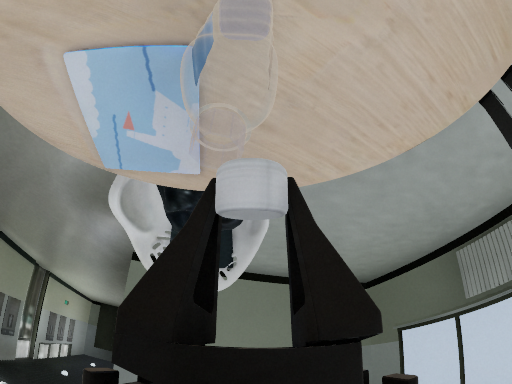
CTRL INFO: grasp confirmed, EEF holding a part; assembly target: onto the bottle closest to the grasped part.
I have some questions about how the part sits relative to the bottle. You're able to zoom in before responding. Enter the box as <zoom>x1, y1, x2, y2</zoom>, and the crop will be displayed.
<zoom>130, 40, 360, 270</zoom>
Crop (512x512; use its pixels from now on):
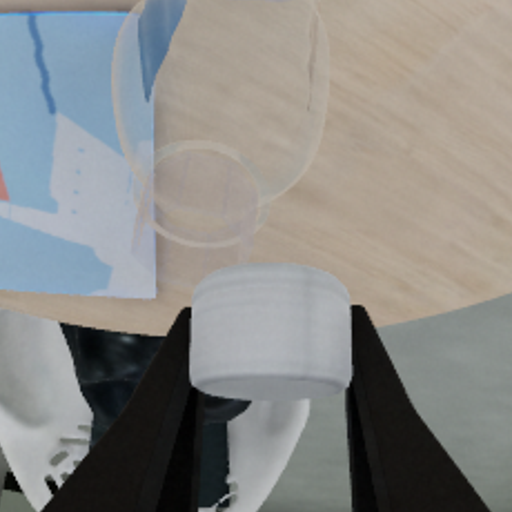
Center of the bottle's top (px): (190, 250)
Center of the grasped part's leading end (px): (271, 287)
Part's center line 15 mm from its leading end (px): (270, 357)
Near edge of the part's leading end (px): (282, 259)
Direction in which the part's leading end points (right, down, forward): [0.01, -0.97, 0.24]
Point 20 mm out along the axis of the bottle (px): (177, 326)
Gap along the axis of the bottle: 7.2 mm
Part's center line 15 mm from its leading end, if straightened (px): (267, 347)
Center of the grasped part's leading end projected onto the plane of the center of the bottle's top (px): (272, 261)
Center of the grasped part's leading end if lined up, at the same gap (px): (185, 275)
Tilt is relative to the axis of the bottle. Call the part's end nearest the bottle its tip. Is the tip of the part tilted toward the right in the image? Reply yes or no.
no
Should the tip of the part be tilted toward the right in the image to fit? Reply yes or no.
yes
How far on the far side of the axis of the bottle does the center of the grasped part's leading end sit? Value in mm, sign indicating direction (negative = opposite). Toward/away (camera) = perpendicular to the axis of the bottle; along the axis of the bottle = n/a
+0.6
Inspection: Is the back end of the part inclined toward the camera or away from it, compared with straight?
The back end is inclined 20° away from the camera.
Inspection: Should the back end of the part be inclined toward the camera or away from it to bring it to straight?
The back end should be inclined 20° toward the camera.
